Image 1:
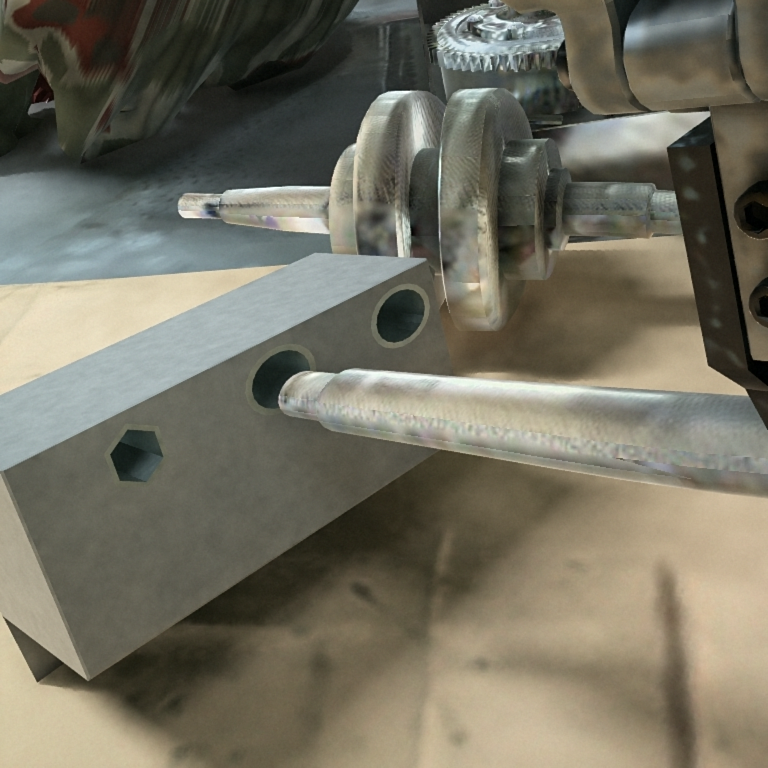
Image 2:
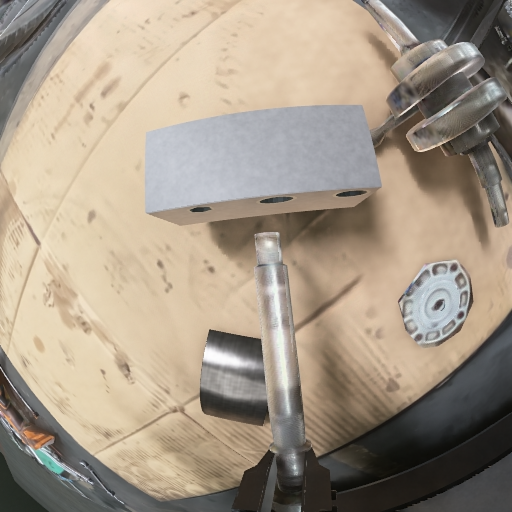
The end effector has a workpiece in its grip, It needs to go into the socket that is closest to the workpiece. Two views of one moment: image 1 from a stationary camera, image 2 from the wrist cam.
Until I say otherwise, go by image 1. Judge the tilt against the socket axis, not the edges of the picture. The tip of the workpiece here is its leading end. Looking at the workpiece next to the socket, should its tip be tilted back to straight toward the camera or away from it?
Its tip should be tilted back toward the camera.

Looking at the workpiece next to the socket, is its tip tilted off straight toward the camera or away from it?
Its tip is tilted off away from the camera.

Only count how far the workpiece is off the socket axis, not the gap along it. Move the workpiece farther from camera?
Yes

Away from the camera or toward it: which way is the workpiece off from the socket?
toward

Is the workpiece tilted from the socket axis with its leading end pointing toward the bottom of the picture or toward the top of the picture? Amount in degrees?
3 degrees down

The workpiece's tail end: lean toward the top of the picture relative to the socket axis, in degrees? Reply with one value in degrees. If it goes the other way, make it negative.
+3
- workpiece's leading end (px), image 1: (300, 393)
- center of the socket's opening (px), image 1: (281, 379)
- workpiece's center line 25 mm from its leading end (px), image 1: (374, 402)
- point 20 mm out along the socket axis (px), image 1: (335, 390)
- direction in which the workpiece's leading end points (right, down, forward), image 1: [-0.65, -0.06, 0.76]
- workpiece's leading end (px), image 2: (266, 233)
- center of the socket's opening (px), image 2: (276, 200)
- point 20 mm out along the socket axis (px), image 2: (280, 239)
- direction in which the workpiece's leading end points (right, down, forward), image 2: [-0.10, -0.99, 0.09]
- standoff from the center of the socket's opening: 16.6 mm
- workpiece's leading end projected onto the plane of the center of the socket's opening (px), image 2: (263, 200)
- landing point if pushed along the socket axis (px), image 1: (257, 383)

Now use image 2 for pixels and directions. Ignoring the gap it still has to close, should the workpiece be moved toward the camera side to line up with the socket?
No

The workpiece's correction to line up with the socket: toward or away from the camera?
Away
